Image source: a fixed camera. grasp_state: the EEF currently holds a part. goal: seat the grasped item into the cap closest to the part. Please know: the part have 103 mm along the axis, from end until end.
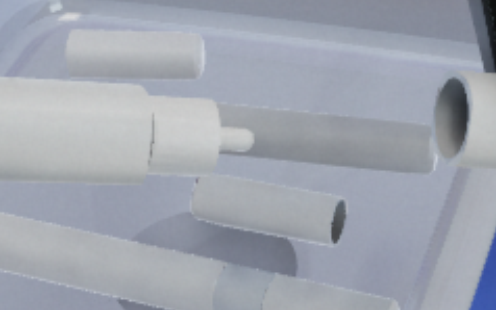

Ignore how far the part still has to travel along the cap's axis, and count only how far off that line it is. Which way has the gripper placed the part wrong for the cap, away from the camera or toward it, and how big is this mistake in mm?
Away from the camera, 6.6 mm.

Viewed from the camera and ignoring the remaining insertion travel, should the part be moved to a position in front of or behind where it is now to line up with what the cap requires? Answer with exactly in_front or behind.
in_front

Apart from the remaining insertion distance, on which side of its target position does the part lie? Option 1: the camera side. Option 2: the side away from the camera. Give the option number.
2

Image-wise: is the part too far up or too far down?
Too far down
